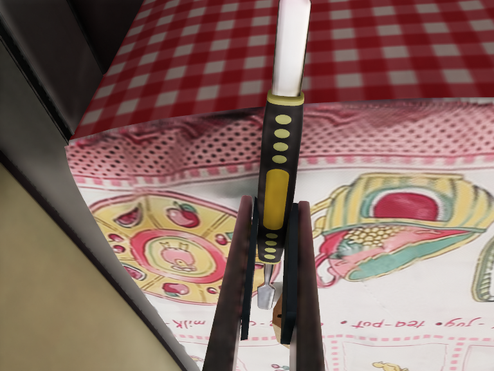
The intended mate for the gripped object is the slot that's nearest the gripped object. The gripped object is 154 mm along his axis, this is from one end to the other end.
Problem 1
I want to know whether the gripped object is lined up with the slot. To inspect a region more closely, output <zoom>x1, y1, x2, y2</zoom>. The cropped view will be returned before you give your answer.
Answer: <zoom>210, 260, 310, 360</zoom>
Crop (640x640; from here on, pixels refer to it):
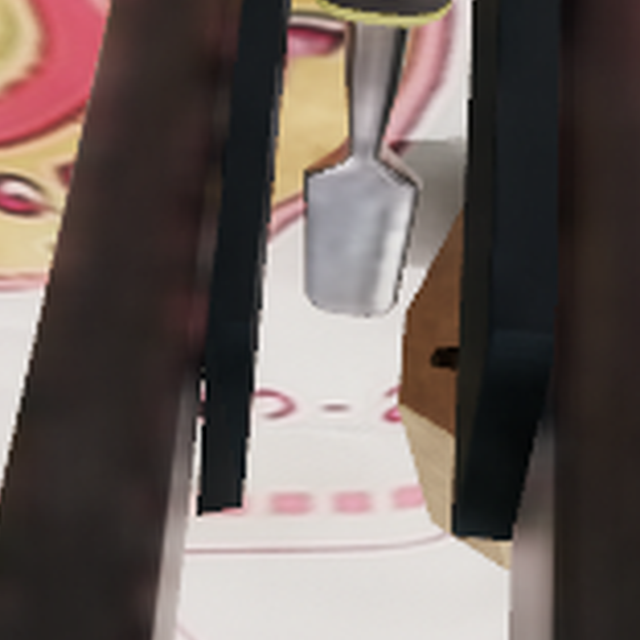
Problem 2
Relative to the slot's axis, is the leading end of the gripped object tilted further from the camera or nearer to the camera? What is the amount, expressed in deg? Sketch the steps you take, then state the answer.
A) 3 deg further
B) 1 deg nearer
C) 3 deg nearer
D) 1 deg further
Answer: Leading end at (348, 314)
30 mm back along its center line: (369, 113)
If it were straight, that would be at (287, 109)
The difference has a component of 20.8 px nearer to the camera
At about 12.5 px/mm, that's 20.8 / 12.5 = 1.7 mm
Its back end leans asin(1.7 / 30) = 3° that way, so its leading end points further from the camera
Answer: A
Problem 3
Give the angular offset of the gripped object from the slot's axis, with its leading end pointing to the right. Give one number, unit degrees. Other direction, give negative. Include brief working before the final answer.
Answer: Leading end at (348, 314)
30 mm back along its center line: (369, 113)
If it were straight, that would be at (287, 109)
The difference has a component of 77.8 px to the right
At about 14.36 px/mm, that's 77.8 / 14.36 = 5.4 mm
Its back end leans asin(5.4 / 30) = 10° that way, so its leading end points to the left
Answer: -10
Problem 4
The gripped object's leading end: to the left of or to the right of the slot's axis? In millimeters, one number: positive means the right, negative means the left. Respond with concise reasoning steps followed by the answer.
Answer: Leading end at (348, 314), slot at (482, 359)
Gap along the axis ≈ 11.6 mm
Pushed straight in, it lands at (369, 382)
Its miss has a component of 115.2 px to the left
Scale that way ≈ 12.35 px/mm
Offset = 115.2 / 12.35 = 9.3 mm
Answer: -9.3
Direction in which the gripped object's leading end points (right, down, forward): [-0.02, 0.68, 0.73]
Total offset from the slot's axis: 9.3 mm
